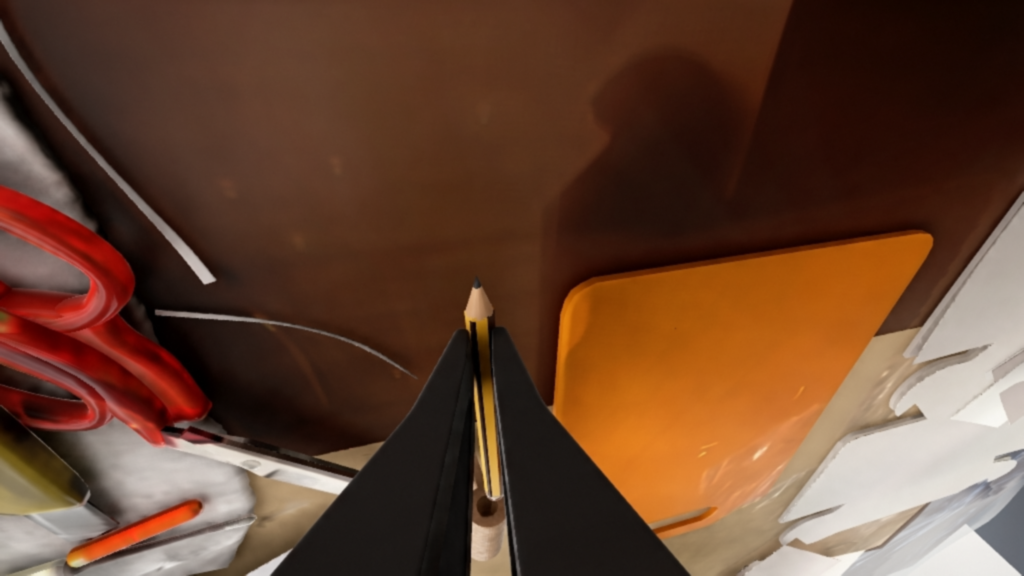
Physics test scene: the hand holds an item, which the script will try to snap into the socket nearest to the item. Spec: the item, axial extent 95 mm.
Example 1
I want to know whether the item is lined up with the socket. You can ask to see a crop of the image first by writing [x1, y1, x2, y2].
[450, 440, 570, 560]
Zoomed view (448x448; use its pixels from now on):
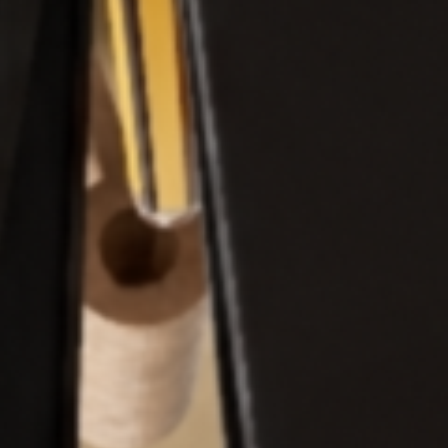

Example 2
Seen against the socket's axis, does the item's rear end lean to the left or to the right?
left

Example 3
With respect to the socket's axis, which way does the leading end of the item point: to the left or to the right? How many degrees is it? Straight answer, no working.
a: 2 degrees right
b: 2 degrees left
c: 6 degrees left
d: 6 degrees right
d

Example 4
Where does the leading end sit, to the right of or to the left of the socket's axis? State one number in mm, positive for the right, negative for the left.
+2.2

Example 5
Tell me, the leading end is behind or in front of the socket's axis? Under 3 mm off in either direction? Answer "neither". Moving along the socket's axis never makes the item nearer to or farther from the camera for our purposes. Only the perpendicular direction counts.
neither

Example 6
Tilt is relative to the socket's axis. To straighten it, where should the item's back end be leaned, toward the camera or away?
It should be leaned away from the camera.

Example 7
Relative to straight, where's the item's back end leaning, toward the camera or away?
It's leaning toward the camera.

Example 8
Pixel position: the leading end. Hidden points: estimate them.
[168, 198]

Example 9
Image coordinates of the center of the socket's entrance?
[139, 245]

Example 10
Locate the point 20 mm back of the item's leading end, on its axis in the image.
[159, 84]

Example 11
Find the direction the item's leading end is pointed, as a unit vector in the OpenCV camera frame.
[0.02, 0.78, 0.62]

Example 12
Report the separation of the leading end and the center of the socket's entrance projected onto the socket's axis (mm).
8.6

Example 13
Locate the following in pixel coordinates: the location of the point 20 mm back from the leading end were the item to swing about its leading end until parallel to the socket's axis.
[187, 69]

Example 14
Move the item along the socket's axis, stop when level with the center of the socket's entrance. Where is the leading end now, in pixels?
[161, 248]

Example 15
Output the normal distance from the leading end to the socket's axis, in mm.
2.2
